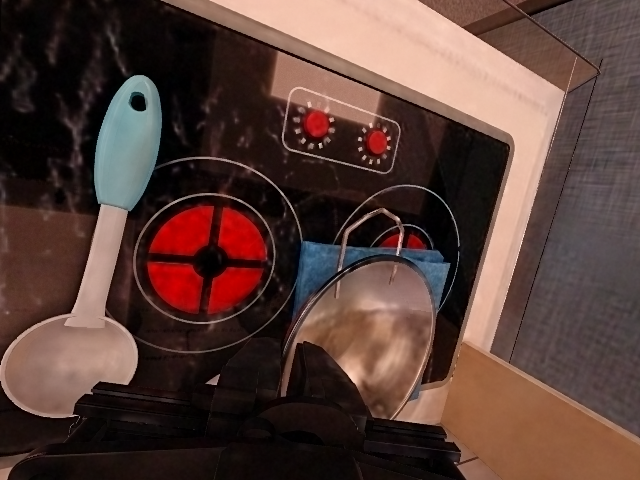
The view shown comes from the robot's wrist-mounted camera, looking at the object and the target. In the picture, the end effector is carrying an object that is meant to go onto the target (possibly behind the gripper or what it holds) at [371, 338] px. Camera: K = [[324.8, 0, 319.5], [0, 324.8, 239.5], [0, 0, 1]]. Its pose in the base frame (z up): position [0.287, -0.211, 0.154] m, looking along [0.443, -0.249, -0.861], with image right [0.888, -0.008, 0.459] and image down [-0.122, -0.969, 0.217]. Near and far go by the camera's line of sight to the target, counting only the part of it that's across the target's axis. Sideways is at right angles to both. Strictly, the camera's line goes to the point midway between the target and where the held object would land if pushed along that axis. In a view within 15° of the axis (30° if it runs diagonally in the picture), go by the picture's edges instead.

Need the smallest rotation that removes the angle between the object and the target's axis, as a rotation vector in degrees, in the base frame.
[0, -8, 0]

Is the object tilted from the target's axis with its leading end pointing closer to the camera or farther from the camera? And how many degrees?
Closer, 5 degrees

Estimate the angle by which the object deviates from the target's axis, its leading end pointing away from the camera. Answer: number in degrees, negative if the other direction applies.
-5

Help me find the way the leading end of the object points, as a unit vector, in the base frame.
[-0.14, 0.00, -0.99]

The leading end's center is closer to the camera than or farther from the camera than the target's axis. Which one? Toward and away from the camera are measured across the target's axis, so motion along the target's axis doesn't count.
Closer

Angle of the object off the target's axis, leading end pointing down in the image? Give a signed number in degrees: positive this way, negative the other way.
+6

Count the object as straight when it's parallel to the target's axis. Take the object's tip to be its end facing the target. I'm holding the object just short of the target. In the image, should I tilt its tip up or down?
Up

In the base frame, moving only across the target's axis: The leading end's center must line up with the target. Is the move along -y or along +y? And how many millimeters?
-y, 15 mm

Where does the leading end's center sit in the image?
(332, 332)

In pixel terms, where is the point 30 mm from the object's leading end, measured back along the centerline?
(372, 359)

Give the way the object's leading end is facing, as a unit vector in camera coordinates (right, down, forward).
[-0.58, -0.20, 0.79]

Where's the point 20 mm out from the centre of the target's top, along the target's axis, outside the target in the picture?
(393, 355)

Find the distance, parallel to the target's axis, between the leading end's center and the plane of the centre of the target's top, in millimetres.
6 mm

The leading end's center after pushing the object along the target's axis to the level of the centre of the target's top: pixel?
(327, 327)

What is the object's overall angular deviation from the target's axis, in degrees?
8 degrees
